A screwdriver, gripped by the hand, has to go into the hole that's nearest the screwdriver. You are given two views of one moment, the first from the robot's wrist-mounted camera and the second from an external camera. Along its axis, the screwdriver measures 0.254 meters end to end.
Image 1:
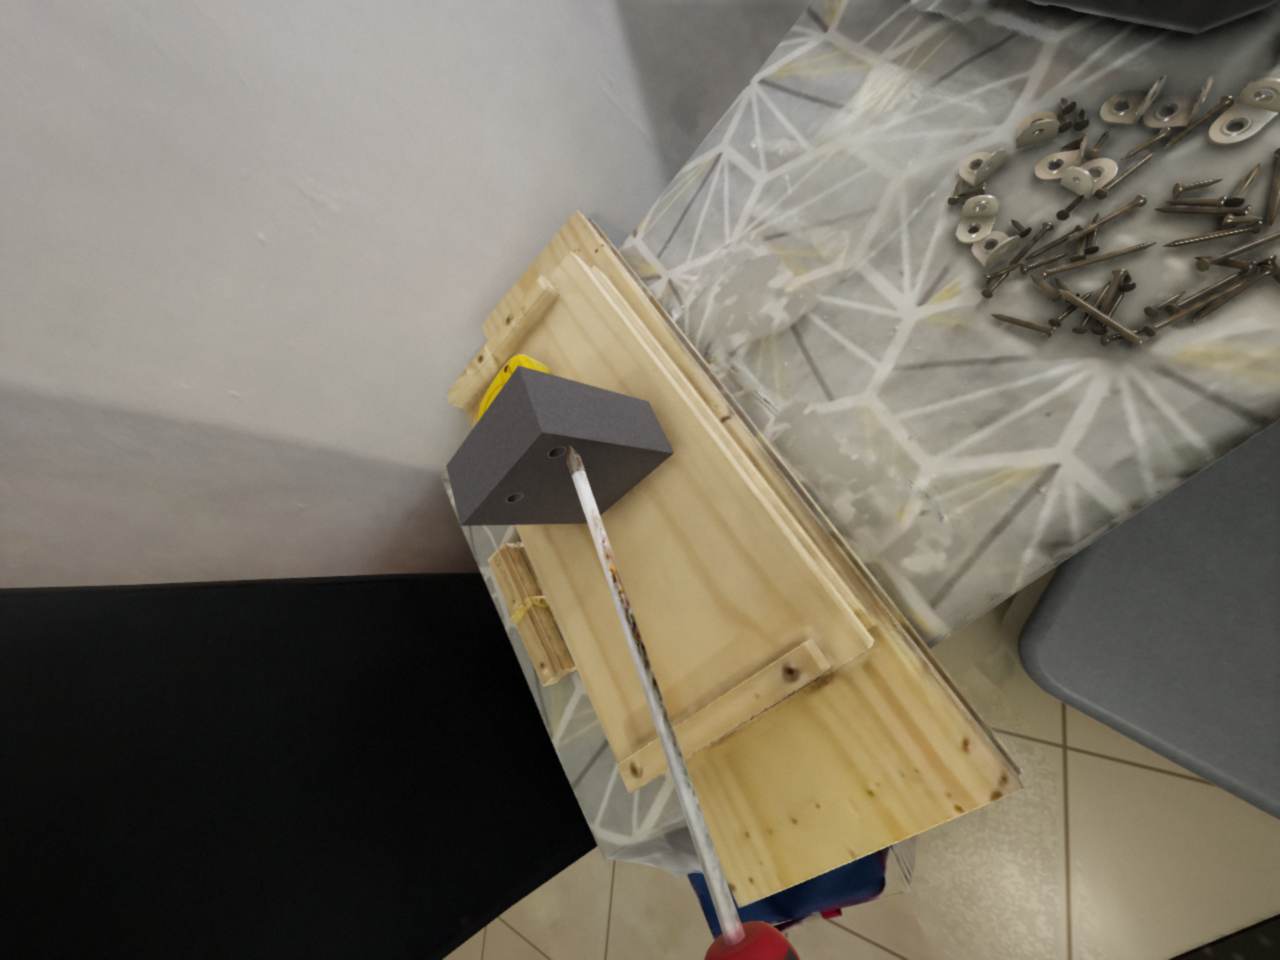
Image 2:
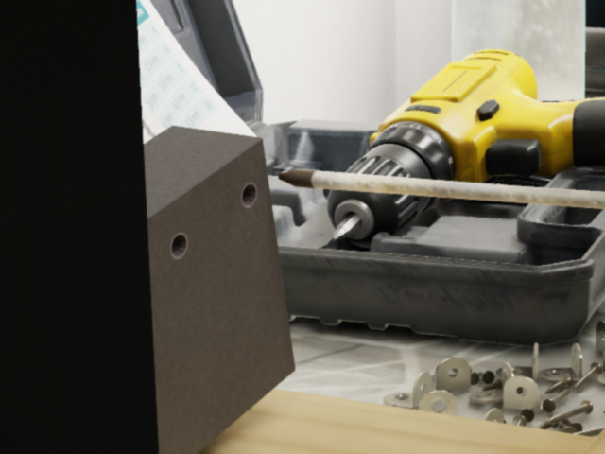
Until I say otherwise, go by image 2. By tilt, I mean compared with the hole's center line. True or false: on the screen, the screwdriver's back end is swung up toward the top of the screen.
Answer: True
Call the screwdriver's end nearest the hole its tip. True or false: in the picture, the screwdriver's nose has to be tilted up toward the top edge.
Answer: True
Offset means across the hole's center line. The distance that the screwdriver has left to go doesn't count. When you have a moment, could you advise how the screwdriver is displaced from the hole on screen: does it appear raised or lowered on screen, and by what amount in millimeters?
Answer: Raised, 7 mm
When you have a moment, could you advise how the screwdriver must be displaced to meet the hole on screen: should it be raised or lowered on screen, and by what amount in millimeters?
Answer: Lowered, 7 mm
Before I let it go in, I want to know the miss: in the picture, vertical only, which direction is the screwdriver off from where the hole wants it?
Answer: Up
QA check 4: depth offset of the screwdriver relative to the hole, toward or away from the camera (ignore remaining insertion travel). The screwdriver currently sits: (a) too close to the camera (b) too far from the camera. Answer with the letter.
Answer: b
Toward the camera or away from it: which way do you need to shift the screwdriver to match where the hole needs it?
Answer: Toward
